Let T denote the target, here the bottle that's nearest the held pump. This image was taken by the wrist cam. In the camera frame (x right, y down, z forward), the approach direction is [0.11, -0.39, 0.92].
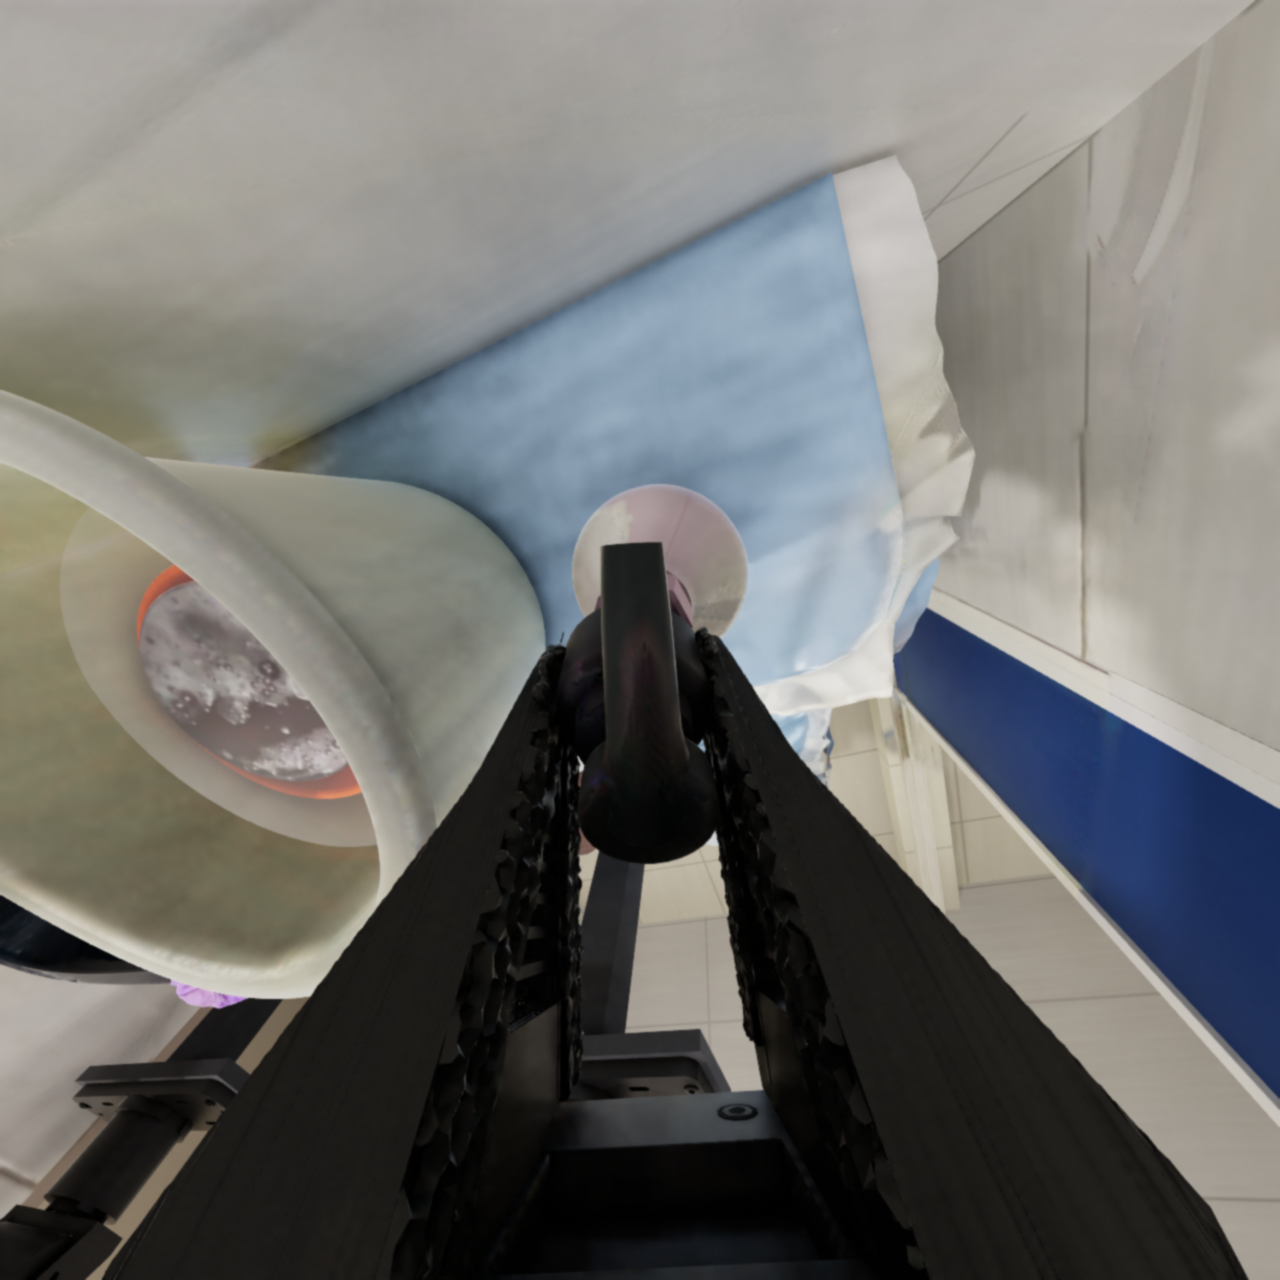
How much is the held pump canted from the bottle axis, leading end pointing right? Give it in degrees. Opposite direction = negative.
-9

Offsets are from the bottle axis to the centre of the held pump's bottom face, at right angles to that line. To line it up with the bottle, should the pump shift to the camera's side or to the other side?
the camera's side

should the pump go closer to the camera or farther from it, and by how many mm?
closer to the camera, 3.6 mm
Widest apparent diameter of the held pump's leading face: 138 px
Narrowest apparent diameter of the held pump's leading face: 116 px
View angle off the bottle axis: 22 degrees

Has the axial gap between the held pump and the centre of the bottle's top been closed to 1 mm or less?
No
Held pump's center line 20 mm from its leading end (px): x=635, y=725
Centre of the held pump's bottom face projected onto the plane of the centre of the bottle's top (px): x=639, y=644

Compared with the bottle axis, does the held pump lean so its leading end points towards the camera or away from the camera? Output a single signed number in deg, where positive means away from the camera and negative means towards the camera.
-5

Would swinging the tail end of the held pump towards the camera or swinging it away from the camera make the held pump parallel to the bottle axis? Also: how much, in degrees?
5 degrees towards
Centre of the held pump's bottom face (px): x=633, y=663
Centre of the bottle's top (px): x=639, y=630
